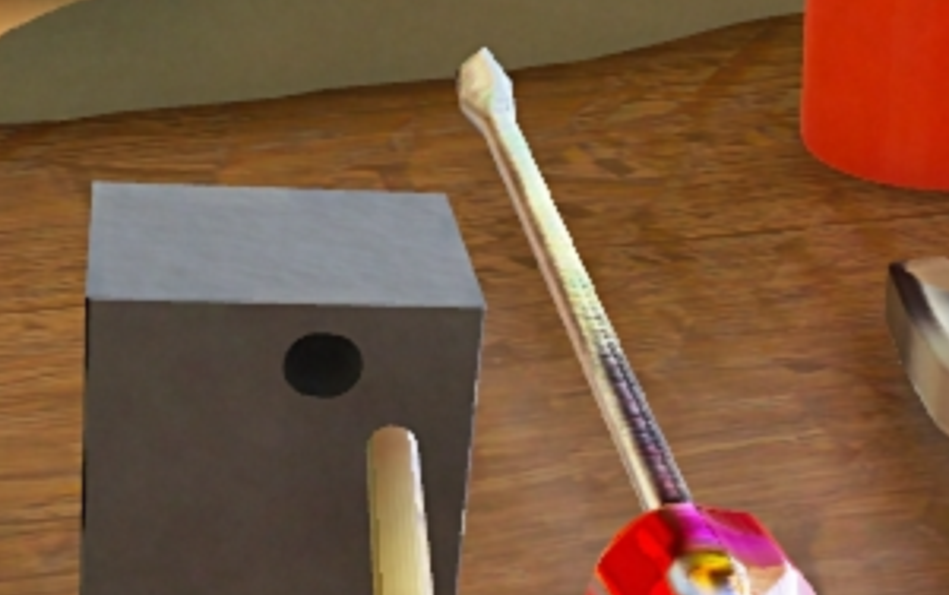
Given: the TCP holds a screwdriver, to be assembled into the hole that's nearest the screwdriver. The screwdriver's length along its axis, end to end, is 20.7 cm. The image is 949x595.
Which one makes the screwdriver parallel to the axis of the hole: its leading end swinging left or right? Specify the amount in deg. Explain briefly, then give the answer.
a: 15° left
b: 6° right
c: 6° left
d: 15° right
Leading end at (392, 447)
20 mm back along its center line: (387, 552)
If it were straight, that would be at (419, 564)
The difference has a component of 28.2 px left
At about 12.66 px/mm, that's 28.2 / 12.66 = 2.2 mm
Its rear end leans asin(2.2 / 20) = 6° that way, so its leading end points right
=> c

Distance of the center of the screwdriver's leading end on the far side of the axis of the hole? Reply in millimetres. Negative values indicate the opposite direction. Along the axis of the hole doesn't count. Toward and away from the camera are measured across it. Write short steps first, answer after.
Leading end at (392, 447), hole at (323, 365)
Gap along the axis ≈ 22.8 mm
Pushed straight in, it lands at (367, 338)
Its miss has a component of 17.6 px toward the camera
Scale that way ≈ 9.15 px/mm
Offset = 17.6 / 9.15 = 1.9 mm
=> -1.9

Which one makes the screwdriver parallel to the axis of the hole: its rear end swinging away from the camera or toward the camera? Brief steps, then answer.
If it were straight, the screwdriver would be seen about 29° from end-on
It's seen about 25° from end-on
Its rear end leans 29 - 25 = 4° toward the camera, so its leading end points away from the camera
=> Away

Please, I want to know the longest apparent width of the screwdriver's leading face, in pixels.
51

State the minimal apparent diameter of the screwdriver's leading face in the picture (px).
45

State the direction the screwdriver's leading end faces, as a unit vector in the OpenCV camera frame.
[-0.07, -0.33, 0.94]
